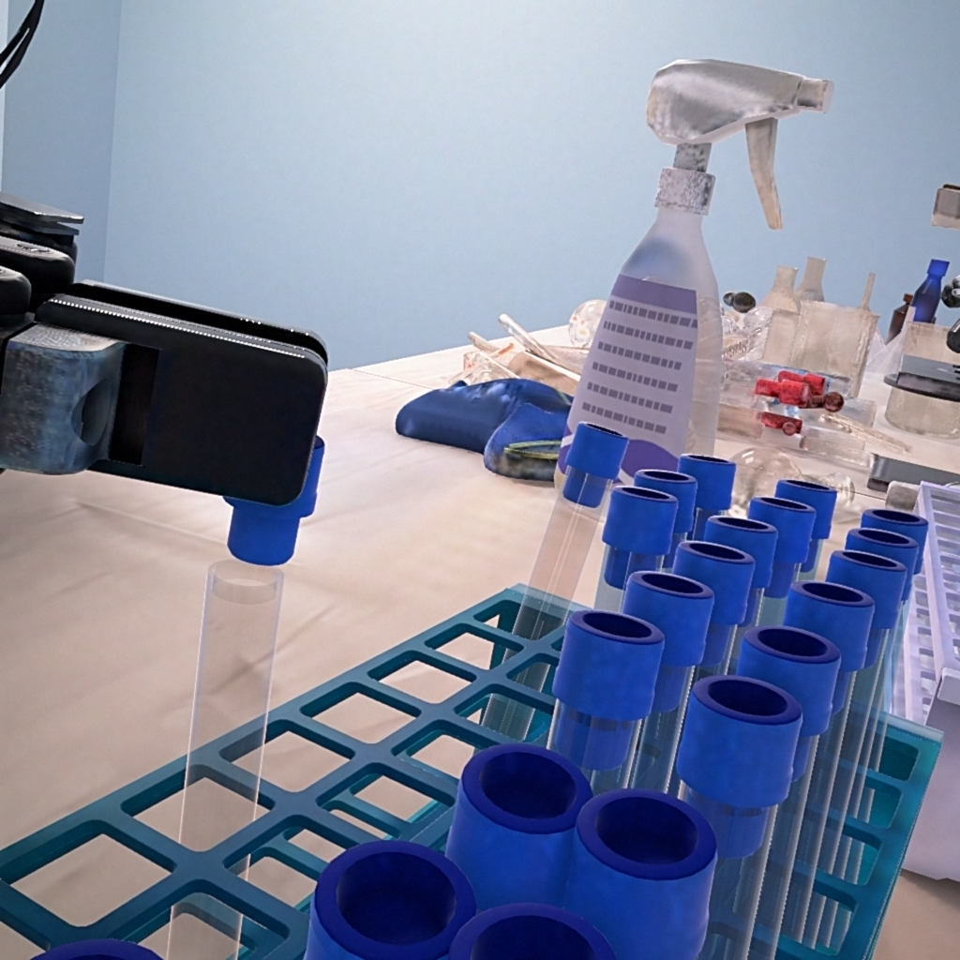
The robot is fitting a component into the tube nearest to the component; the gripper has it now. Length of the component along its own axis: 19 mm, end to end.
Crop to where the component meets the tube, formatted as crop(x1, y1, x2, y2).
crop(180, 490, 320, 630)
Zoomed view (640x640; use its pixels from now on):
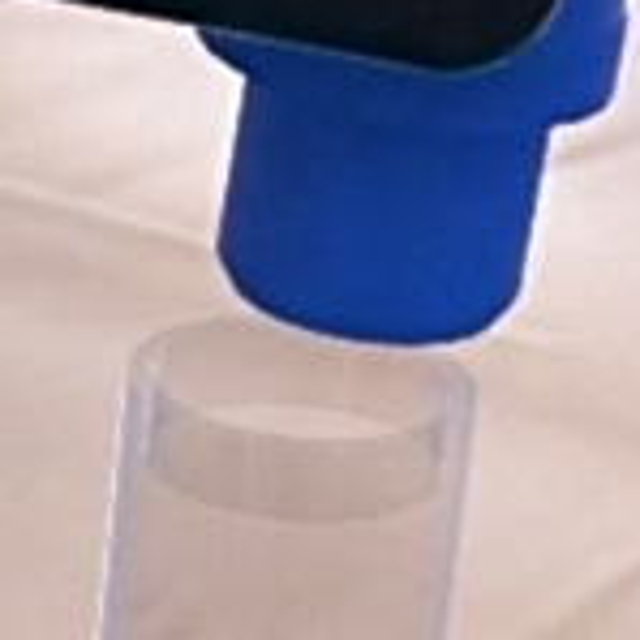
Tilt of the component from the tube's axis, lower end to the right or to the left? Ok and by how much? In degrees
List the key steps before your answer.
Lower end at (364, 293)
10 mm back along its center line: (415, 7)
If it were straight, that would be at (396, 4)
The difference has a component of 19.6 px to the right
At about 31.57 px/mm, that's 19.6 / 31.57 = 0.6 mm
Its rear end leans asin(0.6 / 10) = 3° that way, so its lower end points to the left
So: left, 3 deg
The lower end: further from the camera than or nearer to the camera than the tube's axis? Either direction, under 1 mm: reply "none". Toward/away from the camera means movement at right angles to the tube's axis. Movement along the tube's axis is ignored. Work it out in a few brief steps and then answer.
Lower end at (364, 293), tube at (304, 381)
Gap along the axis ≈ 4.6 mm
Pushed straight in, it lands at (349, 423)
Its miss has a component of 38.3 px nearer to the camera
Scale that way ≈ 11.4 px/mm
Offset = 38.3 / 11.4 = 3.4 mm
So: nearer
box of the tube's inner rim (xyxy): [153, 326, 452, 439]
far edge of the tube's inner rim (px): (310, 327)
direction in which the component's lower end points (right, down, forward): [-0.22, 0.94, 0.26]
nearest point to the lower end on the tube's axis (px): (318, 253)
